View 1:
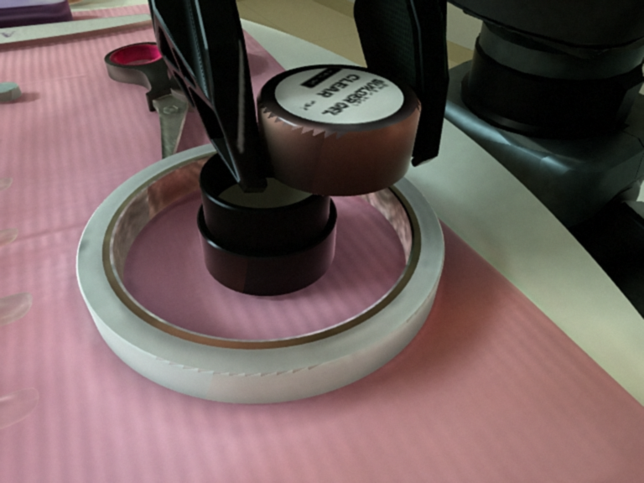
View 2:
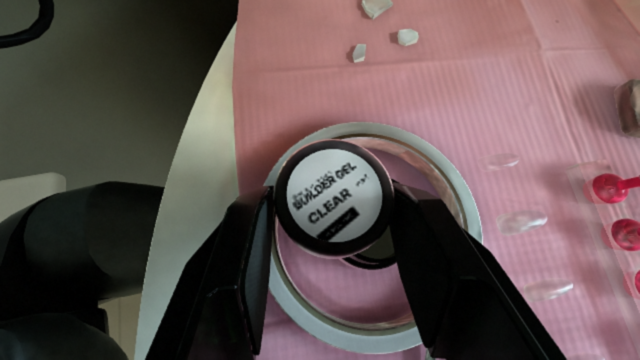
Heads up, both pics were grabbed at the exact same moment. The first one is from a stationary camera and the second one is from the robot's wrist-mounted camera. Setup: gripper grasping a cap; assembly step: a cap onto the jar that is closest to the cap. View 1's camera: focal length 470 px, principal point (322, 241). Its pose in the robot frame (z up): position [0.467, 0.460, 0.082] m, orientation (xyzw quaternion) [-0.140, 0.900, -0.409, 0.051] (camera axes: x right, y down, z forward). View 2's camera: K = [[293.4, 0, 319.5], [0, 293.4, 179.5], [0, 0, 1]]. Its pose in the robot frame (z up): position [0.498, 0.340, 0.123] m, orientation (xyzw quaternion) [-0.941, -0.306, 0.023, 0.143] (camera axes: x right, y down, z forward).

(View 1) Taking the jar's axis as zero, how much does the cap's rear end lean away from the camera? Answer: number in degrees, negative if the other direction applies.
0

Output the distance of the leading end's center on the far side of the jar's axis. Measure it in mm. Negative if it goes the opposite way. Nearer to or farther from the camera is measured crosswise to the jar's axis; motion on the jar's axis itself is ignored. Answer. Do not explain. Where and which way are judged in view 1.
1.2

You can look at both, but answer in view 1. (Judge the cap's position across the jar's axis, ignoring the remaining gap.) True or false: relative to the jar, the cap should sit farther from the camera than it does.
False
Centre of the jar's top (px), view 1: (265, 171)
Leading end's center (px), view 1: (334, 153)
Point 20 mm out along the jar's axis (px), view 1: (260, 95)
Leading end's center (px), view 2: (331, 204)
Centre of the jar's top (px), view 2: (376, 217)
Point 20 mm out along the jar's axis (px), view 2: (392, 206)
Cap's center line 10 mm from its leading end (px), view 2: (333, 197)
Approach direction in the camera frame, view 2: [-0.04, 0.28, 0.96]
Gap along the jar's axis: 4.4 mm
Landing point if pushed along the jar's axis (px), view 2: (330, 206)
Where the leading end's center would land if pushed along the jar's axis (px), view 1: (334, 168)

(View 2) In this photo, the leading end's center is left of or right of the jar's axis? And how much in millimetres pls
16.8 mm left
